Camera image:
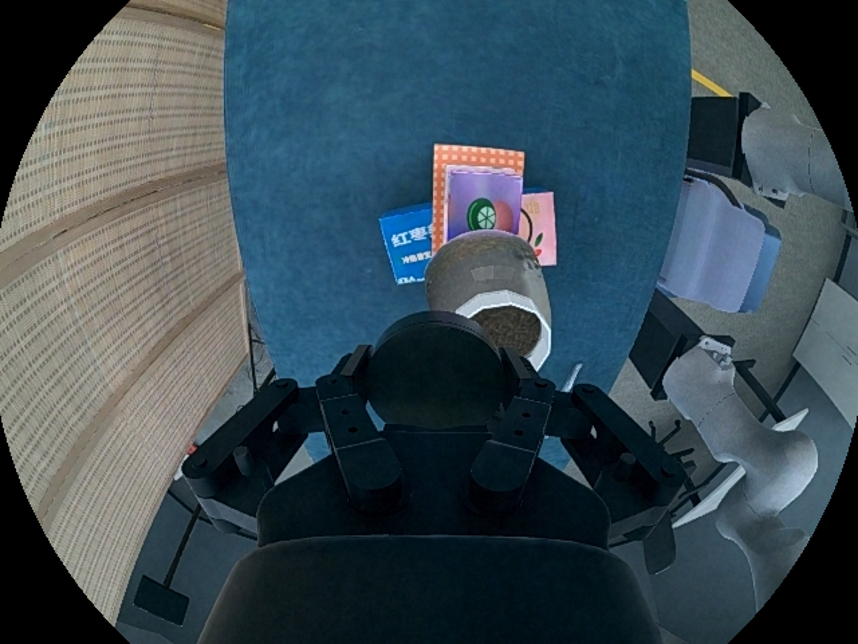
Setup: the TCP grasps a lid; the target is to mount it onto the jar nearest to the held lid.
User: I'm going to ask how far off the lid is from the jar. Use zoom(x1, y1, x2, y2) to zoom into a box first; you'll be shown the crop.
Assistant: zoom(170, 180, 590, 600)
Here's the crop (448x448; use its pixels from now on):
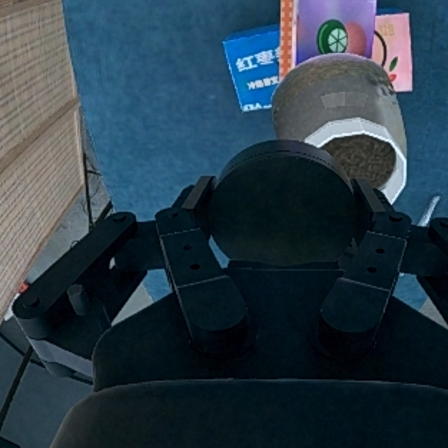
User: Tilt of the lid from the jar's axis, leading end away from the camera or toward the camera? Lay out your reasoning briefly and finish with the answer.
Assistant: Leading end at [283, 203]
10 mm back along its center line: [282, 216]
If it were straight, that would be at [282, 218]
The difference has a component of 2.4 px toward the camera
At about 1.64 px/mm, that's 2.4 / 1.64 = 1.5 mm
Its tail end leans asin(1.5 / 10) = 9° that way, so its leading end points away from the camera
So: away
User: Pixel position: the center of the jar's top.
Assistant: [352, 181]
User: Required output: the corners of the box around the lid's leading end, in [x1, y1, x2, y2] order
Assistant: [214, 139, 352, 254]
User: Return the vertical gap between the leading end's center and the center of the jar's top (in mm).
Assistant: 14.6 mm
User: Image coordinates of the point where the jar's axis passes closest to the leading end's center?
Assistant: [357, 200]
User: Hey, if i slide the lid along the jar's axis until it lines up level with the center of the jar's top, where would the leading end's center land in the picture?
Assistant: [283, 184]
